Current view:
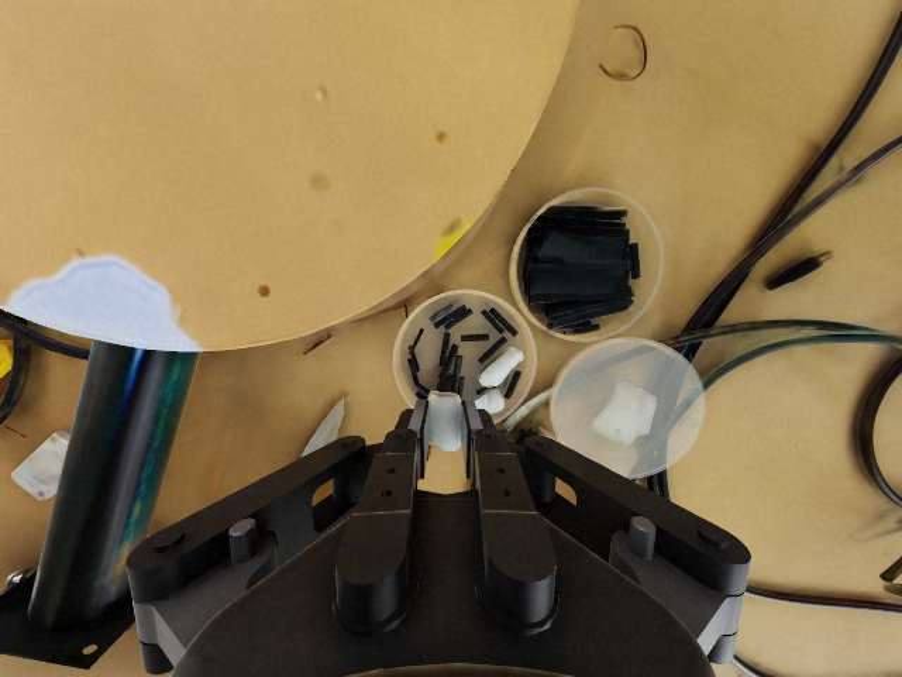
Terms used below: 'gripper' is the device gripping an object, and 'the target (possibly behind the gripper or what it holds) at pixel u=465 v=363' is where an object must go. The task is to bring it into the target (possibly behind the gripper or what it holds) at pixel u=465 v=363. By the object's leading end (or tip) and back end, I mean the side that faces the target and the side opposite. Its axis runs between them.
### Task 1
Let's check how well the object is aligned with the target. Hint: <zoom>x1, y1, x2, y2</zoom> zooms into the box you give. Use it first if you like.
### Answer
<zoom>200, 240, 560, 600</zoom>
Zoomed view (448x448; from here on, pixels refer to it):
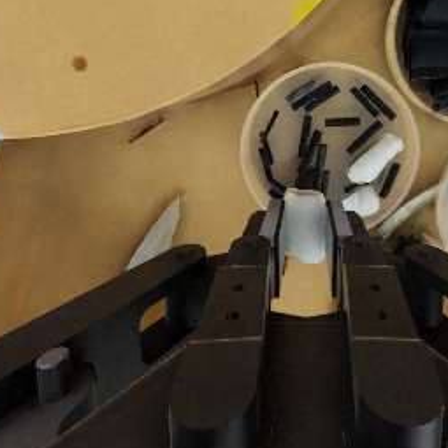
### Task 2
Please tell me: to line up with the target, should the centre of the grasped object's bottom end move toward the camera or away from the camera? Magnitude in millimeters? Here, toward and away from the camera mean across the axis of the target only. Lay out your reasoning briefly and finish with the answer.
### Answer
Leading end at (305, 222), target at (330, 153)
Gap along the axis ≈ 28.2 mm
Pushed straight in, it lands at (305, 198)
Its miss has a component of 42.0 px away from the camera
Scale that way ≈ 1.89 px/mm
Offset = 42.0 / 1.89 = 22.2 mm
Final answer: toward, 22.2 mm
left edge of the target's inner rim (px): (243, 163)
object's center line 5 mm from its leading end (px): (305, 227)
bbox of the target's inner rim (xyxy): [243, 65, 416, 234]
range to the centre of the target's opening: 18.0 cm
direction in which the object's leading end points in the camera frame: [-0.02, -0.15, 0.99]
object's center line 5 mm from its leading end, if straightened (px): (305, 227)
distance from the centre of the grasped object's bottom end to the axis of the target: 27.0 mm
